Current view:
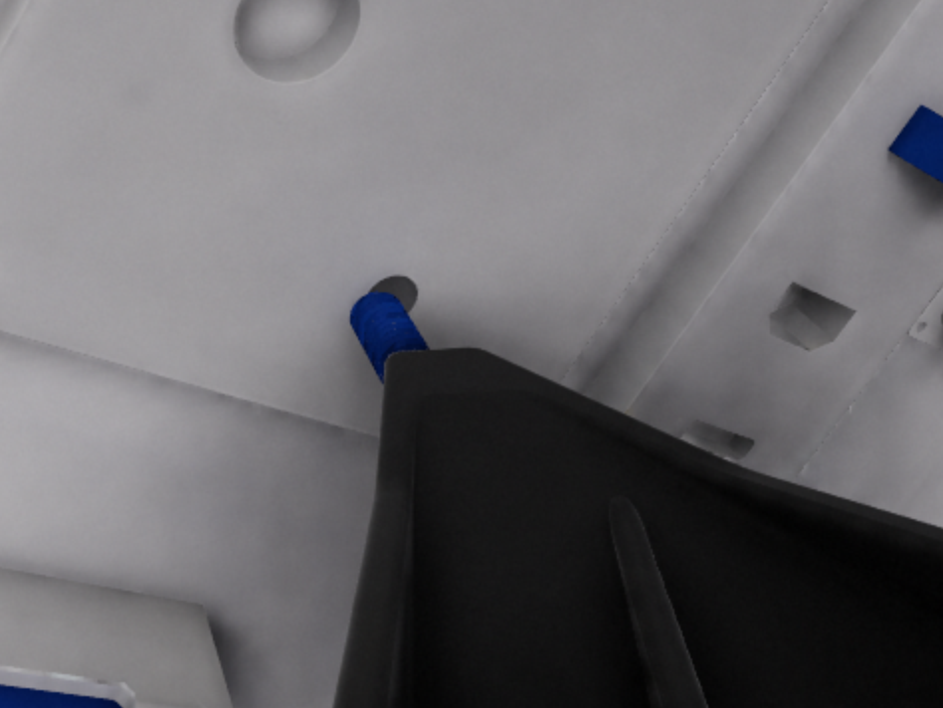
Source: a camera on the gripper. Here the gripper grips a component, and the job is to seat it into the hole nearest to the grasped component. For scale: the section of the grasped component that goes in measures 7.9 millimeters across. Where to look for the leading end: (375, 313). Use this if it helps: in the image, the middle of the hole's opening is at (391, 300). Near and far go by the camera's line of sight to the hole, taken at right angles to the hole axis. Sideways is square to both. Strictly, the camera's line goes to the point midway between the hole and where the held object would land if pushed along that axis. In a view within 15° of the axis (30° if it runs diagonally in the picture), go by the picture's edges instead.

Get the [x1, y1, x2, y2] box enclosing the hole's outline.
[364, 276, 417, 324]
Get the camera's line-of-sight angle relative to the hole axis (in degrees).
45.1°
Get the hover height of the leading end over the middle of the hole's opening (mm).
1.6 mm
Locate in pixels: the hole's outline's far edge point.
(402, 318)
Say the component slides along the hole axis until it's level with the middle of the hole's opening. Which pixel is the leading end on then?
(371, 306)
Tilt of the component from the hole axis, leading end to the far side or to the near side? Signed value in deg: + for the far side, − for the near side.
7.8
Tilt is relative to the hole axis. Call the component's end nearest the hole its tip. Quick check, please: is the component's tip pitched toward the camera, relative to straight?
No
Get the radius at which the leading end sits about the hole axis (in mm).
3.2 mm
